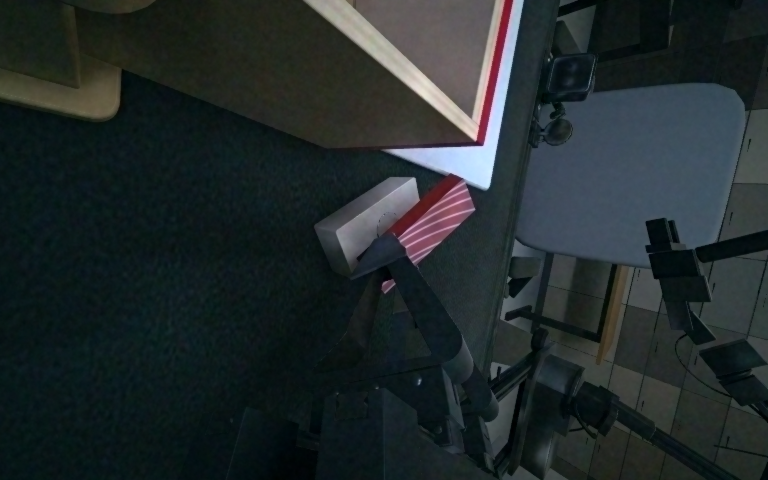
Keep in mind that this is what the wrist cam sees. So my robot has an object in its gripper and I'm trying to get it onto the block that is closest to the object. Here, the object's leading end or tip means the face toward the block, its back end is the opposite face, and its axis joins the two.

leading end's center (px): (413,228)
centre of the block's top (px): (388,226)
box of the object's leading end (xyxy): [355, 172, 462, 283]
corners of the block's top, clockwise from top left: (334,228), (416,176), (426,225), (356,283)
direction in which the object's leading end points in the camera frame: [-0.52, -0.38, 0.76]
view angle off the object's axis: 44°
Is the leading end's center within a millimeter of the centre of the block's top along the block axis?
no
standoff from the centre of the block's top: 18 mm
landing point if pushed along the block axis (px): (392,224)
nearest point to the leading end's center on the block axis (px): (409,230)
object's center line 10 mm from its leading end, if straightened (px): (427,230)
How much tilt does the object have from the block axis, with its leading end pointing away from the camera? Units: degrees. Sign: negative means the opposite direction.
9
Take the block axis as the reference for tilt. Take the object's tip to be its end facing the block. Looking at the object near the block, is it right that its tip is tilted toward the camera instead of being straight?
No
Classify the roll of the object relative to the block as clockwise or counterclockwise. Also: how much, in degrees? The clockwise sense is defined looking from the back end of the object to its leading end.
counterclockwise, 18°
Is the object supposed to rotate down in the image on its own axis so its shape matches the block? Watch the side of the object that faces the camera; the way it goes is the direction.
no
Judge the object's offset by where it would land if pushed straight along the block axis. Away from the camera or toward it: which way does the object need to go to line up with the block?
toward
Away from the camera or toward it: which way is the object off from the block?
away
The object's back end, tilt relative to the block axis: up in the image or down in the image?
down
